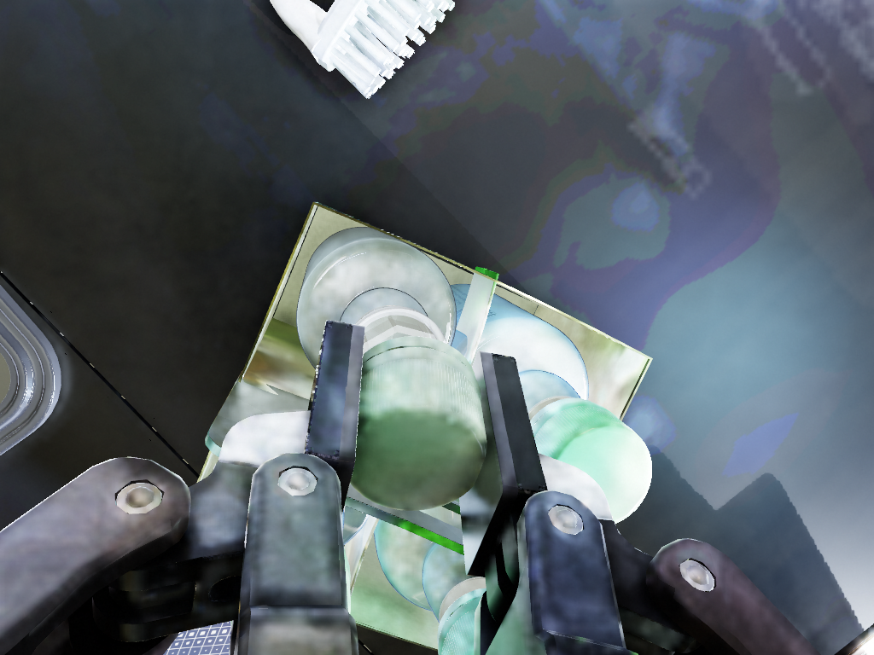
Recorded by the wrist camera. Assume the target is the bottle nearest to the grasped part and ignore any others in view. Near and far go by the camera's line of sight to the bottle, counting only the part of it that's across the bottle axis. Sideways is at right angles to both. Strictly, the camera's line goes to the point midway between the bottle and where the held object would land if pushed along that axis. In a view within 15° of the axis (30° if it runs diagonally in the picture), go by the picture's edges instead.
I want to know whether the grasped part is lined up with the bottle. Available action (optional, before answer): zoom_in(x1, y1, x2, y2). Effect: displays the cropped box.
zoom_in(320, 240, 550, 470)
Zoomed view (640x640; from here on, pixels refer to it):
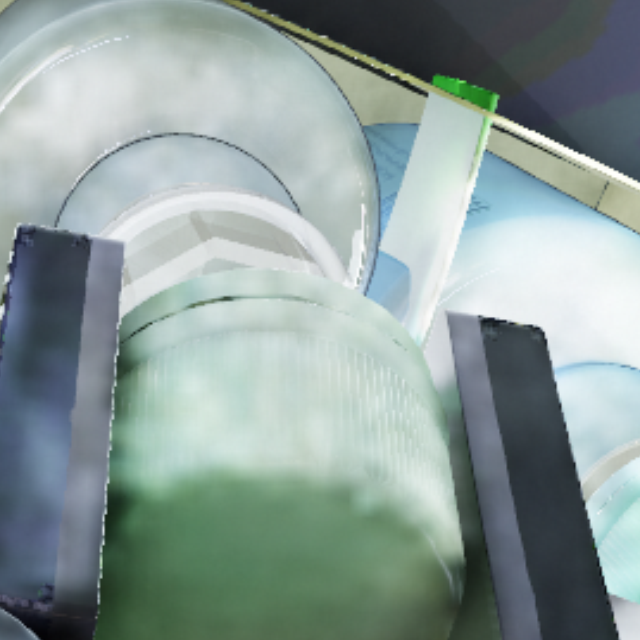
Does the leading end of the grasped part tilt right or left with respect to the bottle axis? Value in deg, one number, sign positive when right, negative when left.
14
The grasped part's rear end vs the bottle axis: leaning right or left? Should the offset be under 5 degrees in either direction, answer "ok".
left
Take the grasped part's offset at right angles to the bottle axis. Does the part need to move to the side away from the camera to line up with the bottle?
No
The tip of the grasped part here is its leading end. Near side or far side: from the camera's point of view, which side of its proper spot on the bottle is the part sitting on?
Far side
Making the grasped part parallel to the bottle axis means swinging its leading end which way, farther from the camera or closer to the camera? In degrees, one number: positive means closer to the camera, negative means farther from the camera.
-19
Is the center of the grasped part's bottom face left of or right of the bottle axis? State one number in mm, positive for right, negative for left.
0.5
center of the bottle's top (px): [229, 373]
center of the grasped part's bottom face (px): [256, 415]
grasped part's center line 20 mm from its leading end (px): [263, 620]
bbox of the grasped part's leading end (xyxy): [75, 265, 435, 549]
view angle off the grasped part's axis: 38 degrees
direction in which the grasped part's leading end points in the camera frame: [-0.05, -0.55, 0.84]
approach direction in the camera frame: [-0.16, -0.18, 0.97]
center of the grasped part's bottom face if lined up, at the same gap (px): [245, 408]
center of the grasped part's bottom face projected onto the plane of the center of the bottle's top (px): [240, 379]
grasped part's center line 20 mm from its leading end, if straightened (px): [299, 506]
